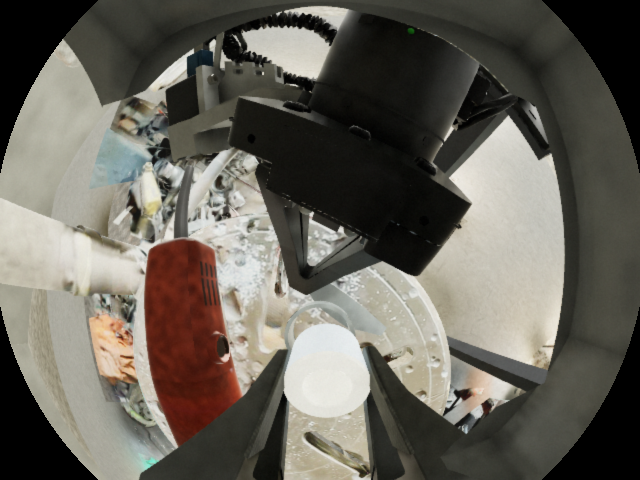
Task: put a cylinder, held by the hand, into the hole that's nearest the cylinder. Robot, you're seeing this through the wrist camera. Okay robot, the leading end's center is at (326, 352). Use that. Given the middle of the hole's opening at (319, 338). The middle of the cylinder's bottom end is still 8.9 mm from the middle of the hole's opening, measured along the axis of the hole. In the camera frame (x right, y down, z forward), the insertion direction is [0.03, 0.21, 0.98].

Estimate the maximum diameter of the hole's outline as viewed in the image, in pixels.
63
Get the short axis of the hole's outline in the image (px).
59
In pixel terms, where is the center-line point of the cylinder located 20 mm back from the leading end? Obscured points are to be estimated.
(326, 373)
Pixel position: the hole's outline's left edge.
(287, 337)
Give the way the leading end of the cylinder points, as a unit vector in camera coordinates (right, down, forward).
[0.01, 0.01, 1.00]
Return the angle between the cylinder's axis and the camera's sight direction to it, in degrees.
28.0
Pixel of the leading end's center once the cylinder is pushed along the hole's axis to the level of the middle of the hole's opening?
(326, 348)
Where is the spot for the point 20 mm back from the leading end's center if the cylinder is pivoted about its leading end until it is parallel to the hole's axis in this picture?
(325, 365)
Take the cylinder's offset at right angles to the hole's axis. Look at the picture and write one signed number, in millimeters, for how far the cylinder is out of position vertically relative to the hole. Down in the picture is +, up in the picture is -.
+5.9 mm
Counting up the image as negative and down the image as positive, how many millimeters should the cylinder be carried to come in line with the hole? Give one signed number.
-5.9 mm
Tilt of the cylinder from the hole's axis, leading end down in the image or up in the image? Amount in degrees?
11.2 deg up
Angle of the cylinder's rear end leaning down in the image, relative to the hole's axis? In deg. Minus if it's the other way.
+11.2
